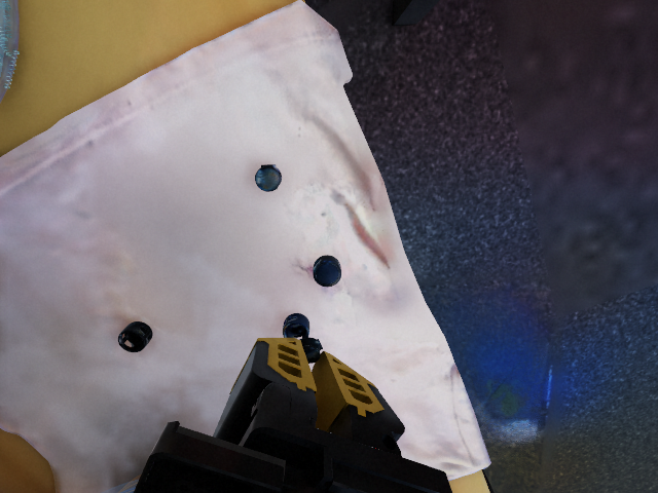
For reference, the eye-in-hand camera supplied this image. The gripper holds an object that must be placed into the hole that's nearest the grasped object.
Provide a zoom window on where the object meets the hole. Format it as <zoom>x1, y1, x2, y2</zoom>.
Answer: <zoom>270, 270, 380, 380</zoom>
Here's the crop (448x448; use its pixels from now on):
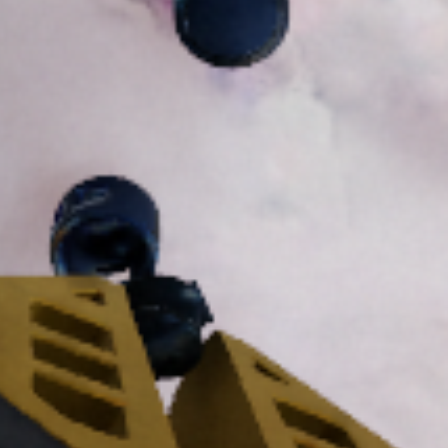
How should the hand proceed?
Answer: Swing the object's rear end 4 deg right and 11 deg closer to the camera, pivoting on its leading end. Move the object 8.9 mm left. Then slide it straight in.
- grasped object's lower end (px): [161, 306]
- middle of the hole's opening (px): [103, 257]
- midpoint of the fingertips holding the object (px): [143, 345]
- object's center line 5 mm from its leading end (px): [157, 334]
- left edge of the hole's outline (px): [58, 254]
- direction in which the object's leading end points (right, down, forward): [0.07, -0.51, 0.86]
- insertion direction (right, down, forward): [-0.03, -0.35, 0.94]
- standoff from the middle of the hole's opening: 11.1 mm
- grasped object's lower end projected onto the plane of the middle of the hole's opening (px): [163, 259]
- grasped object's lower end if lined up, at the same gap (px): [98, 304]
